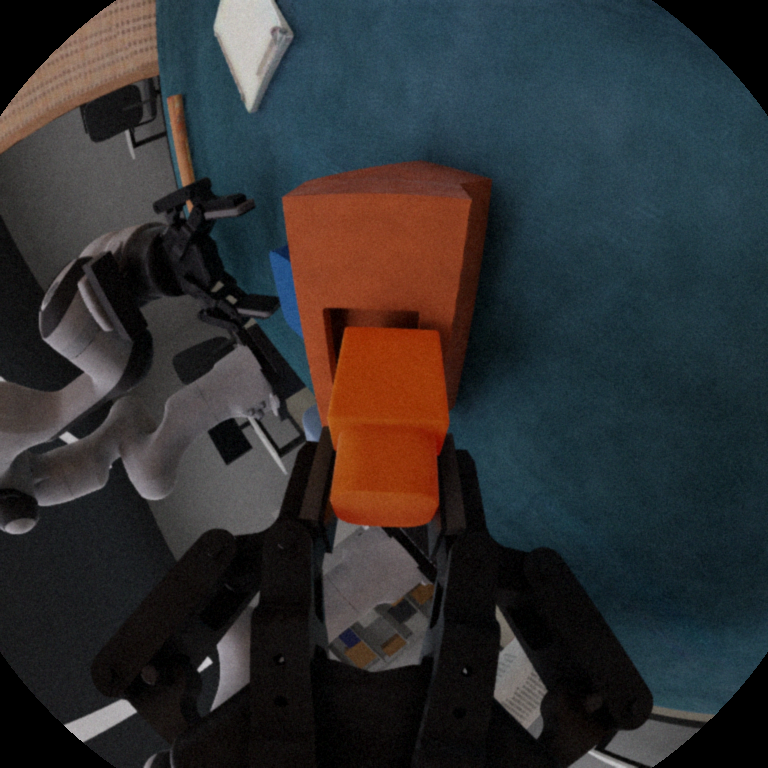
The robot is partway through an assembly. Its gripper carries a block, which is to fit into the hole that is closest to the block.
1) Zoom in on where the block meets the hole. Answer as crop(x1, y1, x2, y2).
crop(170, 190, 580, 600)
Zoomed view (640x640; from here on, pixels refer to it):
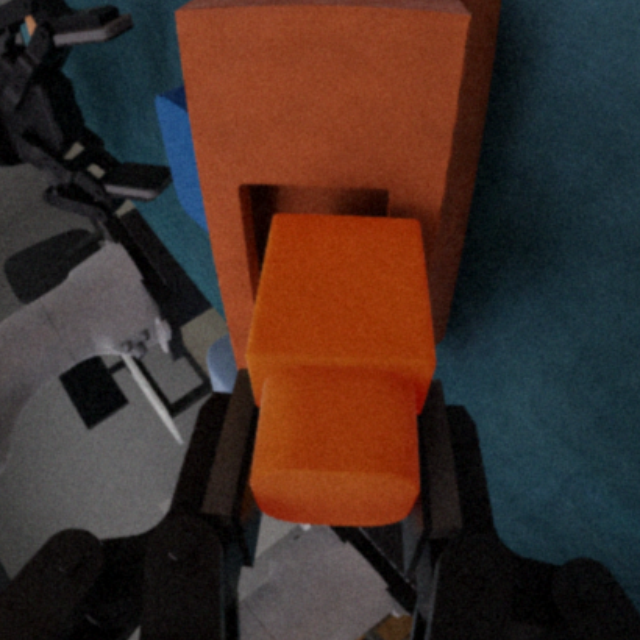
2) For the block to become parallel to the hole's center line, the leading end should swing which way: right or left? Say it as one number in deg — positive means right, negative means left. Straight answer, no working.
2
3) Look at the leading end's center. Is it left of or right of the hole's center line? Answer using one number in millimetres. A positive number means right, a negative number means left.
7.4
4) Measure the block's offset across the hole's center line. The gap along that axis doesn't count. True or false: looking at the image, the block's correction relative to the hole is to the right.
False
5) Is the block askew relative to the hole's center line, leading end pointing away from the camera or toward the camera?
toward
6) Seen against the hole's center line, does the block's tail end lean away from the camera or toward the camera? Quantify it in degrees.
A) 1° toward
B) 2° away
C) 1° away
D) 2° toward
B
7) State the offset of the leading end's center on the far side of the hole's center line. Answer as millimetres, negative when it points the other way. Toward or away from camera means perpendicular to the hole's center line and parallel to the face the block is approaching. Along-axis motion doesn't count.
1.7
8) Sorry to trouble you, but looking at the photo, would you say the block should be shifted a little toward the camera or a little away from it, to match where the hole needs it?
toward
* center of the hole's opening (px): (316, 292)
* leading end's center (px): (342, 311)
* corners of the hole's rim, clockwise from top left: (237, 183), (392, 189), (373, 370), (263, 363)
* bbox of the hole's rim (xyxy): [237, 183, 392, 370]
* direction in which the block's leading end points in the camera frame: [0.04, -0.74, 0.67]
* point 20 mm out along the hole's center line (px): (308, 351)
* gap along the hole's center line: 4.4 mm
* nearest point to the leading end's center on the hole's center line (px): (314, 304)
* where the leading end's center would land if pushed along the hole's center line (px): (343, 299)
